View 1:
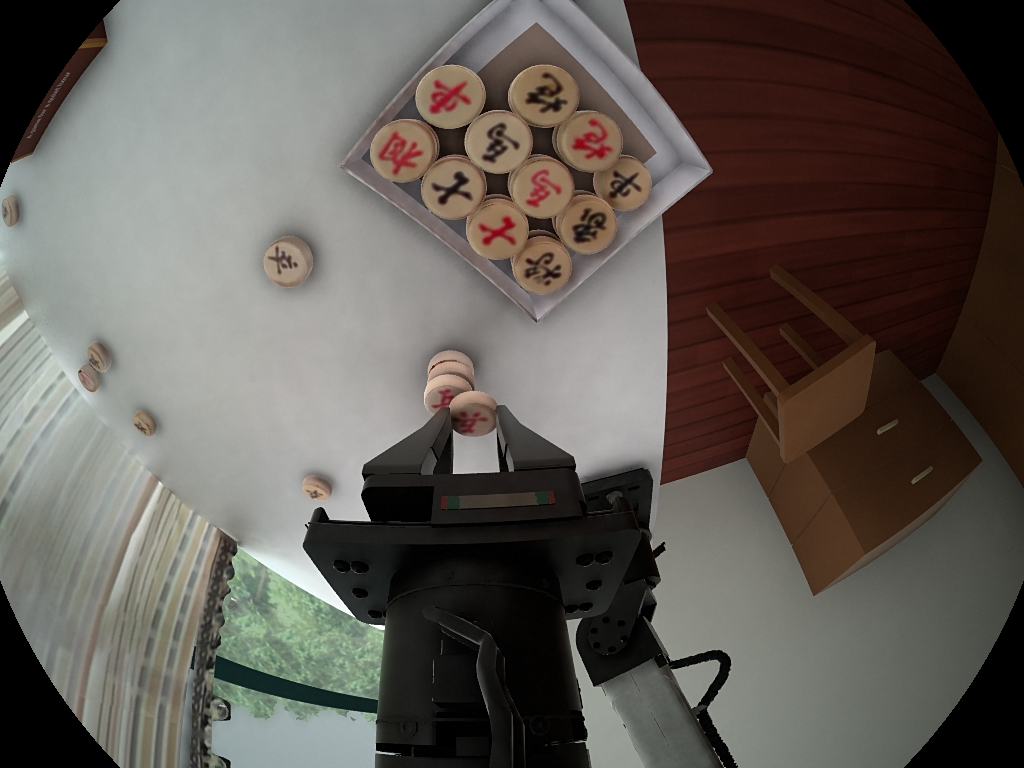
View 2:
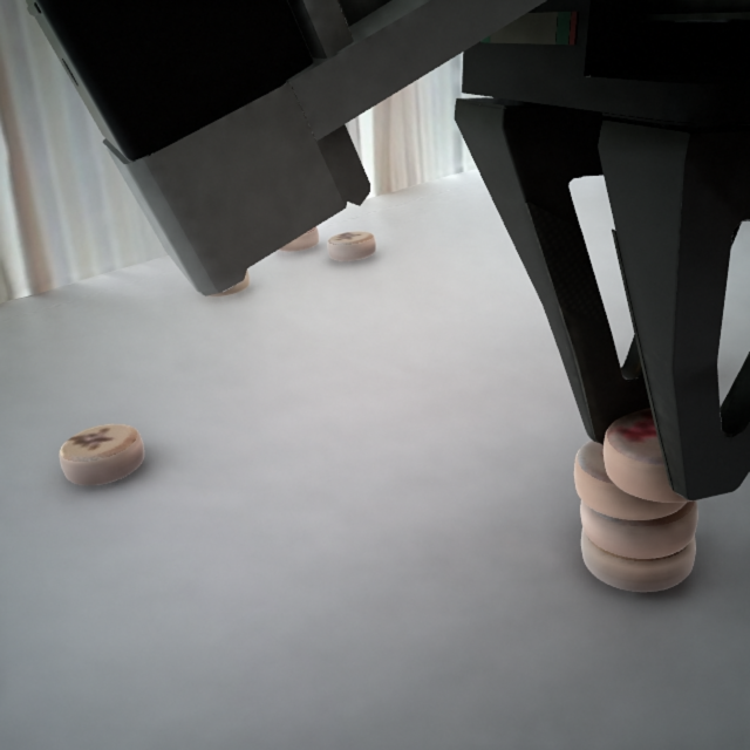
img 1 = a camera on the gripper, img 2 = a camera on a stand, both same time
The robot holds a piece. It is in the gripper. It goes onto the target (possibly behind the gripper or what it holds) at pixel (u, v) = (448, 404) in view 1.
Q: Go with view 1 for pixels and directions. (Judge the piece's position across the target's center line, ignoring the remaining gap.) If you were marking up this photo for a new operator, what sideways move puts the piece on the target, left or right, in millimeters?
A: Left, 13 mm

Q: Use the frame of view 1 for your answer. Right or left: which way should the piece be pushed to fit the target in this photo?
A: It should be pushed to the left.

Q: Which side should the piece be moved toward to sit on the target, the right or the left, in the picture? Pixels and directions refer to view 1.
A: left
